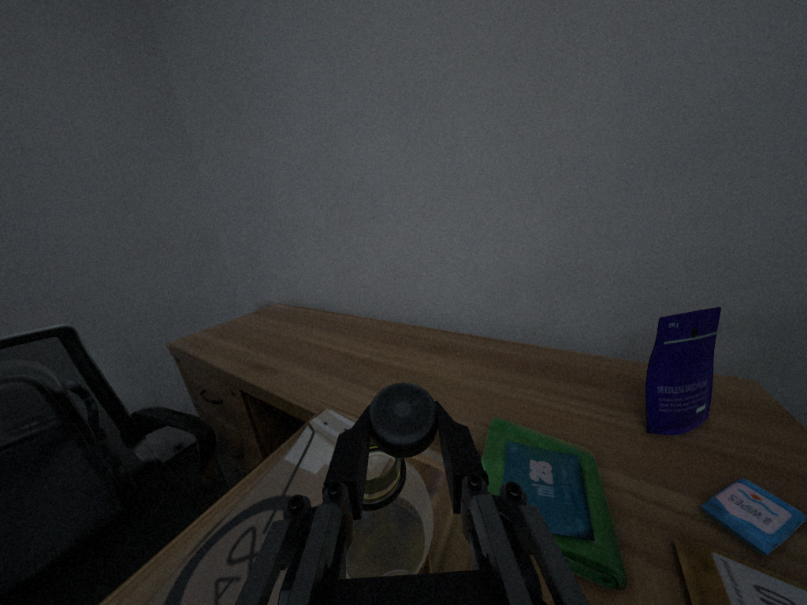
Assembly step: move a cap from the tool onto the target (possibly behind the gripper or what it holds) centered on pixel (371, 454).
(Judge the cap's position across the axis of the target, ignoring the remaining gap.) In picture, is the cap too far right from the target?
Yes
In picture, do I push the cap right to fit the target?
No
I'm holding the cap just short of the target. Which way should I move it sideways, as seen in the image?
Left.
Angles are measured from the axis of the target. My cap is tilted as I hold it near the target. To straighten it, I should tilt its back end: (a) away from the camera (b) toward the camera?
a
